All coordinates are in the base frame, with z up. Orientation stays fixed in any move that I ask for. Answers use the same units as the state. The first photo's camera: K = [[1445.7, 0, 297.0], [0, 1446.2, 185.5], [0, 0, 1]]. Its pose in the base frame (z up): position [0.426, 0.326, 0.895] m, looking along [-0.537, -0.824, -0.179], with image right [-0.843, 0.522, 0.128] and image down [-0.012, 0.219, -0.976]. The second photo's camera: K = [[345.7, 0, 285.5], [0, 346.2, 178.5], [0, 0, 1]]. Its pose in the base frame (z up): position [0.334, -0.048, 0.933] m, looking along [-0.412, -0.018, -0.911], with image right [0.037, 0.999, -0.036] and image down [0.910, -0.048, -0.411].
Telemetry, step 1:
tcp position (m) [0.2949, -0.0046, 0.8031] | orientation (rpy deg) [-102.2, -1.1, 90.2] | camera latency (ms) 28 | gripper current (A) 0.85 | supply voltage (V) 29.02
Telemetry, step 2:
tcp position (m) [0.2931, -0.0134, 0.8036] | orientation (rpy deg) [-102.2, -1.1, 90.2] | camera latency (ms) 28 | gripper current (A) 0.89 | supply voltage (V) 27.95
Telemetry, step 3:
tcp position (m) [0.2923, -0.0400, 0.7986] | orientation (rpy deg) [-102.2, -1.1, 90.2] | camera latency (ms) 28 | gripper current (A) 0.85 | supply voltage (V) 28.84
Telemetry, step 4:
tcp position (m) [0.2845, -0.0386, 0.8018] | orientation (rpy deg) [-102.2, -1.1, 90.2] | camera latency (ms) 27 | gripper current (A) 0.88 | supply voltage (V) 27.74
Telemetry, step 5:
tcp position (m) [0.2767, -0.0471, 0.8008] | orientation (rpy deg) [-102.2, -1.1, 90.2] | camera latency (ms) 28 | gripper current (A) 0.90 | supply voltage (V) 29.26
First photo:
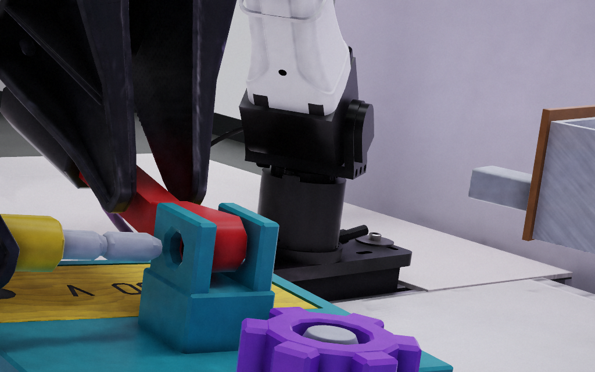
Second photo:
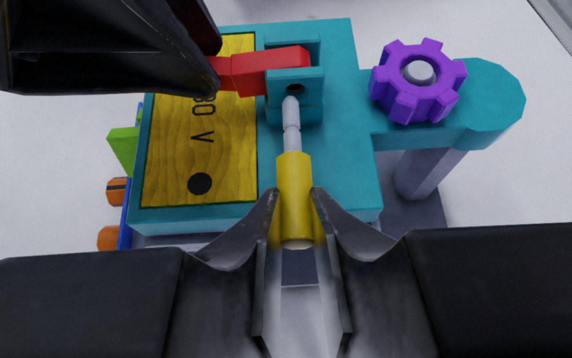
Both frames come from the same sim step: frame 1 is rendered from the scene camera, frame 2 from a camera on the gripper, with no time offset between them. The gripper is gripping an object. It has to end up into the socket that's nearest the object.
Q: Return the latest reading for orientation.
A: [-102.2, -1.1, 90.2]

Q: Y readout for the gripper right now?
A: -0.0471 m
